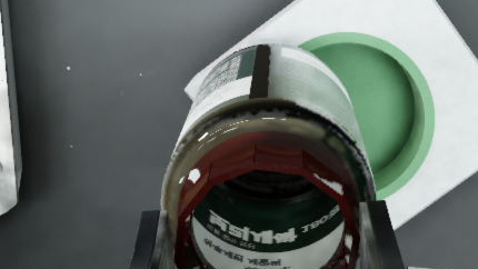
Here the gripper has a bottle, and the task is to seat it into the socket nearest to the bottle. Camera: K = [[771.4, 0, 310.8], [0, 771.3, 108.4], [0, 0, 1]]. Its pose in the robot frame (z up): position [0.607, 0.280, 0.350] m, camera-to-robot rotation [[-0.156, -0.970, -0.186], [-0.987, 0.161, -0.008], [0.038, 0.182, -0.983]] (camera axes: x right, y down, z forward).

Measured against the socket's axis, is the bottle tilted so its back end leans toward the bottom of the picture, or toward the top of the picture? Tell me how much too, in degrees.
down, 6°

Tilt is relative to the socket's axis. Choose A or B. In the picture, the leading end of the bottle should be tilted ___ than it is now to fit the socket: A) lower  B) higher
A

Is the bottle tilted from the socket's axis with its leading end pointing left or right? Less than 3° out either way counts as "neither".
neither

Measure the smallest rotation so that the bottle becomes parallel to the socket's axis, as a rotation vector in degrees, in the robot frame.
[1, 6, 0]

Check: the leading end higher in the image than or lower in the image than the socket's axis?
higher

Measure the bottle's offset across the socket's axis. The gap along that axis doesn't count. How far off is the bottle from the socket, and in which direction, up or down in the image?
2.5 mm up

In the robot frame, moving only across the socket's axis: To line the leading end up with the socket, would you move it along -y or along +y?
-y

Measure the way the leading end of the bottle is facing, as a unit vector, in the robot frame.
[0.11, -0.02, -0.99]
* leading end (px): x=273, y=118
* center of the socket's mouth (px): x=345, y=121
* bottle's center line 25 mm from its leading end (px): x=272, y=139
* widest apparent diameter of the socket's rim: 159 px
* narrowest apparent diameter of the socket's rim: 154 px
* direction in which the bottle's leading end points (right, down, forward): [-0.03, -0.29, 0.96]
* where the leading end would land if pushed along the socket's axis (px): x=273, y=116
